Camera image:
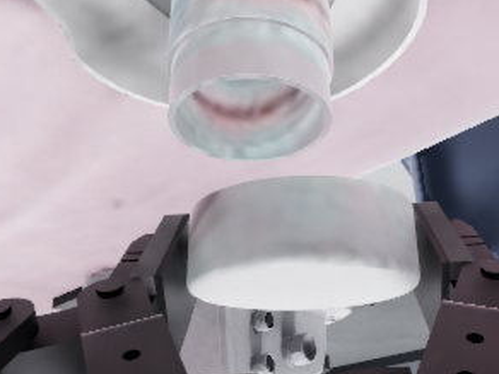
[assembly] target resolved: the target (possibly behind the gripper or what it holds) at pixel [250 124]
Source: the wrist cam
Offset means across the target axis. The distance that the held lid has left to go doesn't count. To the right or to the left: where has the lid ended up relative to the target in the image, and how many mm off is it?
To the right, 13.0 mm

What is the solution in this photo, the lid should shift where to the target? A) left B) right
A

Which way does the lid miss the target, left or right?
right

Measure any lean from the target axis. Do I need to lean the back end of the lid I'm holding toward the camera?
Yes.

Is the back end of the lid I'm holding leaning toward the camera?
No.

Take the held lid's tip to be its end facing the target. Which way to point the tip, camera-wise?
Away from the camera.

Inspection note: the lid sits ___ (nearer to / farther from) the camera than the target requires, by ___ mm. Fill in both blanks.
Nearer to, 3.3 mm

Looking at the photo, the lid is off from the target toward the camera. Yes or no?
Yes

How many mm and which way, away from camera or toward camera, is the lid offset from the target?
3.3 mm toward the camera.
